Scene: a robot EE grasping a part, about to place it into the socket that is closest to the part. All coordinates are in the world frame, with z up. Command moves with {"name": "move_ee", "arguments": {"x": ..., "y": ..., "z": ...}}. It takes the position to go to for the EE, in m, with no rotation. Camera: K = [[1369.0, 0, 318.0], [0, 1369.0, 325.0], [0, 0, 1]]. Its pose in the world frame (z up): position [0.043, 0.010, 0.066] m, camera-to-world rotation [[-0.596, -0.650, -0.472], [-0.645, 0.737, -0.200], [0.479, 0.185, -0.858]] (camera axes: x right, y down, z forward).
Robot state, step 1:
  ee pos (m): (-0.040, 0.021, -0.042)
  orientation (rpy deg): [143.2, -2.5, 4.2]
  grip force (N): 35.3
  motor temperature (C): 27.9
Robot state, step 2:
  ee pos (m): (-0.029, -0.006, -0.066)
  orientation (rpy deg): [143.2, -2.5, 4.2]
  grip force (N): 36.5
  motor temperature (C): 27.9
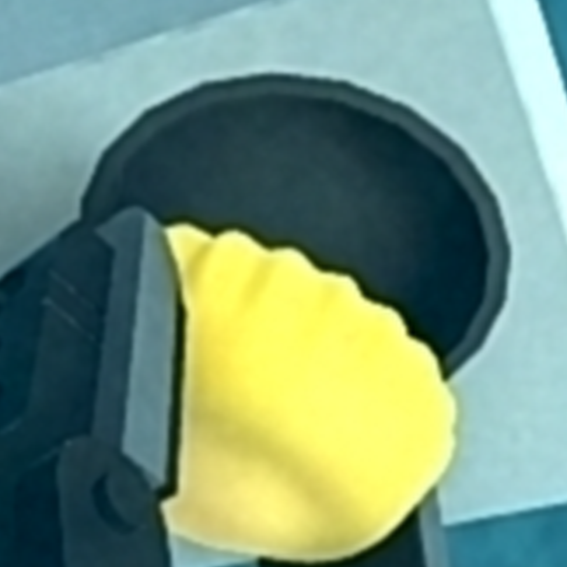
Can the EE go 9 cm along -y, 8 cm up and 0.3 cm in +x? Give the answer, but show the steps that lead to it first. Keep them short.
Now at (-0.029, -0.006, -0.066)
Move by (0.003, -0.090, 0.080)
x: -0.029 + 0.003 = -0.026
y: -0.006 - 0.090 = -0.096
z: -0.066 + 0.080 = 0.014
Answer: {"name": "move_ee", "arguments": {"x": -0.026, "y": -0.096, "z": 0.014}}
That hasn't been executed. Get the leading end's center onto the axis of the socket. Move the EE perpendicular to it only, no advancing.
{"name": "move_ee", "arguments": {"x": -0.030, "y": -0.007, "z": -0.065}}
